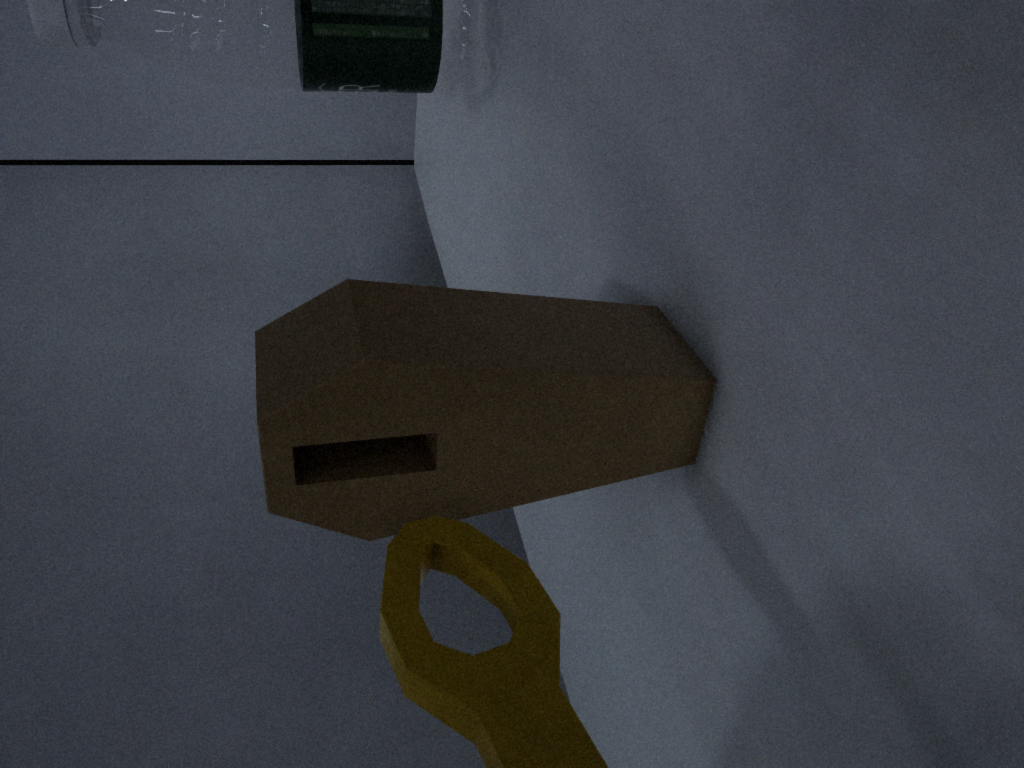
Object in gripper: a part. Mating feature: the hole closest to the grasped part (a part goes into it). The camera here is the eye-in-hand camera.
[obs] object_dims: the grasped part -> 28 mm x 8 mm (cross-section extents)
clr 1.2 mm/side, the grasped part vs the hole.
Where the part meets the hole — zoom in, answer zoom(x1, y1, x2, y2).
zoom(200, 328, 640, 768)
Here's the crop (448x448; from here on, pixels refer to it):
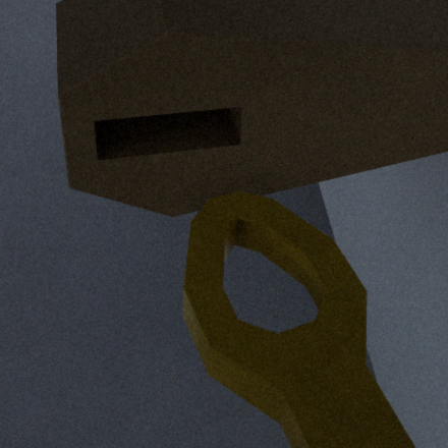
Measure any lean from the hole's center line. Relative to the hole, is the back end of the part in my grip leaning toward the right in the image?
Yes
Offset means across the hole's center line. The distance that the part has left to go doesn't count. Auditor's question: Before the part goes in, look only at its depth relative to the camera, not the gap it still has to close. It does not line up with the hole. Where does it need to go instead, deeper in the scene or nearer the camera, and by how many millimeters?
Deeper in the scene, 1.4 mm
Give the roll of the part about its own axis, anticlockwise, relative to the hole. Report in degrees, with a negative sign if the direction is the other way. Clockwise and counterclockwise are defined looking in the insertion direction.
-1
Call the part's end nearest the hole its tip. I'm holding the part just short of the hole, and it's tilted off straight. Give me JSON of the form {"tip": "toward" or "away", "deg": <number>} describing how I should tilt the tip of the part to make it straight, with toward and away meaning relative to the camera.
{"tip": "away", "deg": 5}
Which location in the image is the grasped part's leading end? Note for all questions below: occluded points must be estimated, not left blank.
[223, 209]
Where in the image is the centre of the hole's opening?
[170, 133]
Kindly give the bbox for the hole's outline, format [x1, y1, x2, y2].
[93, 106, 241, 160]
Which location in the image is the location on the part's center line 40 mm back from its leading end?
[320, 388]
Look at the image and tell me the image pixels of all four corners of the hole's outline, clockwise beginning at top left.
[93, 121], [241, 106], [240, 144], [97, 160]
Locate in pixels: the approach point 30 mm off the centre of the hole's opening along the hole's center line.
[189, 236]
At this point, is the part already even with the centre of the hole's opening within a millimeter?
No
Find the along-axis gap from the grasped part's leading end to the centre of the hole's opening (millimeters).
26.7 mm
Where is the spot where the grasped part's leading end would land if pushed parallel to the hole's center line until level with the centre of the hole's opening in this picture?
[202, 120]
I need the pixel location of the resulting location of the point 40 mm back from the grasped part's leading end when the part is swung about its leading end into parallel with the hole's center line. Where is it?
[268, 395]
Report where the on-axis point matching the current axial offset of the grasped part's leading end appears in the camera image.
[186, 223]
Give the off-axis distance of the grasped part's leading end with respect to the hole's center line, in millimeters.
7.3 mm
